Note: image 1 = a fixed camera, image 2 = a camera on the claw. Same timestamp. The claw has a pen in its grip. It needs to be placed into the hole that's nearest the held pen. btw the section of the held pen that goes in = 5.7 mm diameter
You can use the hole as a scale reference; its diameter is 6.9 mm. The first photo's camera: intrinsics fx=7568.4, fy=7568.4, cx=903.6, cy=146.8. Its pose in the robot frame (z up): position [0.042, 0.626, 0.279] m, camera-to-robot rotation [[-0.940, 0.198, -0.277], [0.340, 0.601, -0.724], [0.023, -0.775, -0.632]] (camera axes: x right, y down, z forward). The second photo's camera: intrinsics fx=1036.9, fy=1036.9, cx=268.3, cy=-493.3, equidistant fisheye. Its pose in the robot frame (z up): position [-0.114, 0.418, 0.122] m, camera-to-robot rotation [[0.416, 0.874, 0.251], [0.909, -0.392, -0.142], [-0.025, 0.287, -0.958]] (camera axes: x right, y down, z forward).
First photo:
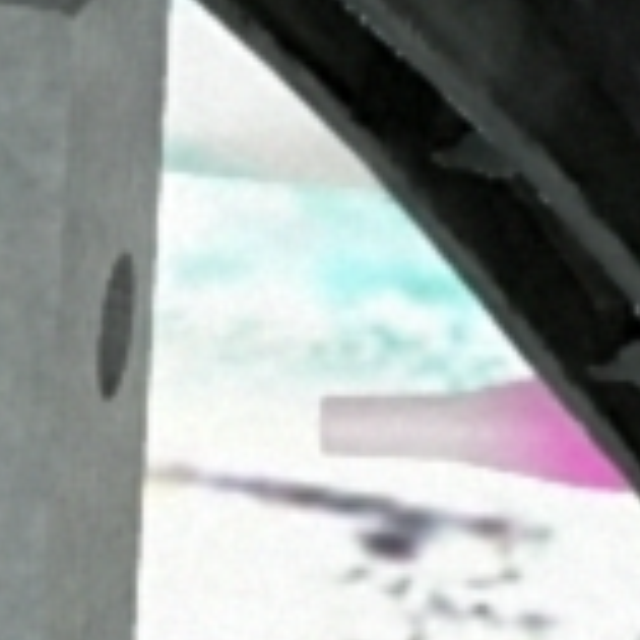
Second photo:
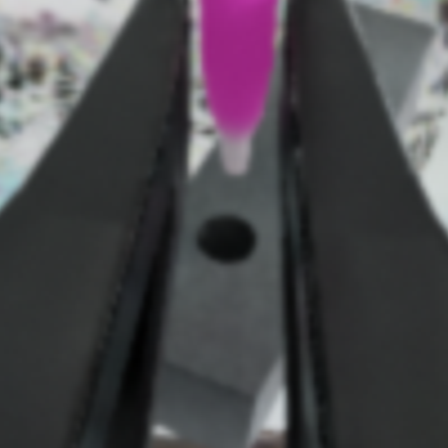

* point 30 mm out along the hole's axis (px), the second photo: [244, 78]
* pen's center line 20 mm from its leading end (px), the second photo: [236, 65]
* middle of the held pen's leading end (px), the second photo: [235, 164]

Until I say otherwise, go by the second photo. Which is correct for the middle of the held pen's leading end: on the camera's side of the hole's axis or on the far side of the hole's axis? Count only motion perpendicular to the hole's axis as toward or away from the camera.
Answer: far side
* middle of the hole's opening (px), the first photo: [116, 326]

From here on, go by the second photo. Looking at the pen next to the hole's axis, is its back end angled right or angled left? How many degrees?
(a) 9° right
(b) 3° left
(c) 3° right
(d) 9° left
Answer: b
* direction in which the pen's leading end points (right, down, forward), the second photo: [-0.03, 0.92, 0.39]
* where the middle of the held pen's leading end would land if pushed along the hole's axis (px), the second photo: [230, 210]
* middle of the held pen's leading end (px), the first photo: [324, 425]
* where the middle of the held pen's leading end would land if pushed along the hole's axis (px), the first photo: [119, 399]
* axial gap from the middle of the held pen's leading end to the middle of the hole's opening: 10 mm
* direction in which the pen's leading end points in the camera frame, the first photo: [-0.99, 0.00, 0.15]

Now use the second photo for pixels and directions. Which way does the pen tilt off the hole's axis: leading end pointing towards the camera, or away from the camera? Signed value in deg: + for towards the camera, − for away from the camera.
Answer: -6
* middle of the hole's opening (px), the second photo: [226, 238]
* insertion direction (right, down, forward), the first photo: [-0.99, -0.12, 0.11]
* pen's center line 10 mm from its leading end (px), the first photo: [536, 427]
